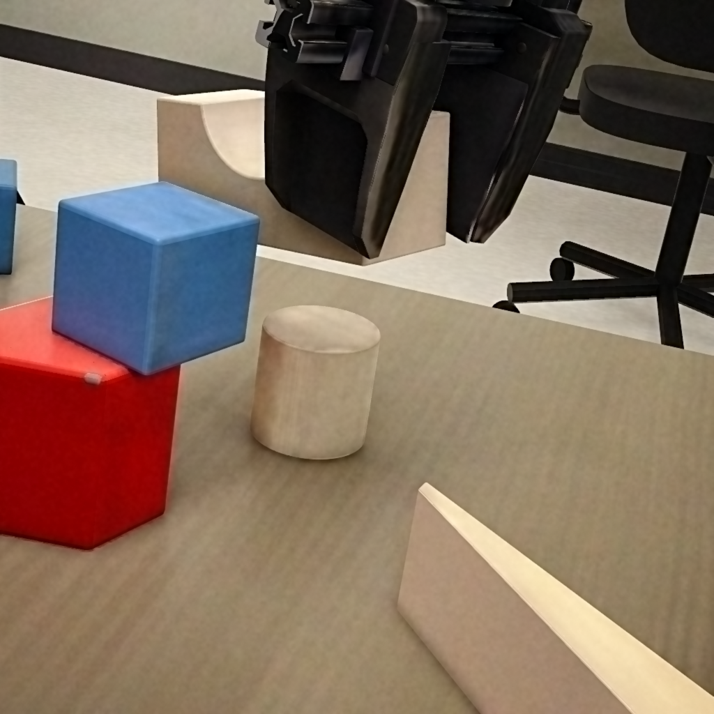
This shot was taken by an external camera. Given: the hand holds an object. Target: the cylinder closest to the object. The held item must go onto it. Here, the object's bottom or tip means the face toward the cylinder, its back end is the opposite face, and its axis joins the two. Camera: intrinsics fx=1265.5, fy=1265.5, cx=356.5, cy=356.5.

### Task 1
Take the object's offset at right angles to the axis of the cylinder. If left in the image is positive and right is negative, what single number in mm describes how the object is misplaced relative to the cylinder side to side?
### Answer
+8.6 mm
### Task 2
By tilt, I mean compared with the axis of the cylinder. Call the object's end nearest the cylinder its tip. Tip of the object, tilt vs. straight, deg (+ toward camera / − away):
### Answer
6°
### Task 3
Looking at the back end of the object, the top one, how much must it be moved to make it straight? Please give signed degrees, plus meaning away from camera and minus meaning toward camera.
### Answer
-6°
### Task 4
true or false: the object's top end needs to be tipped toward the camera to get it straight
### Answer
true
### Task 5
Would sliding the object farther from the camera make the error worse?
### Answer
No
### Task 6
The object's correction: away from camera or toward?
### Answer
Away from the camera.
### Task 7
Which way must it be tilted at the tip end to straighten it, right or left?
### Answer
left
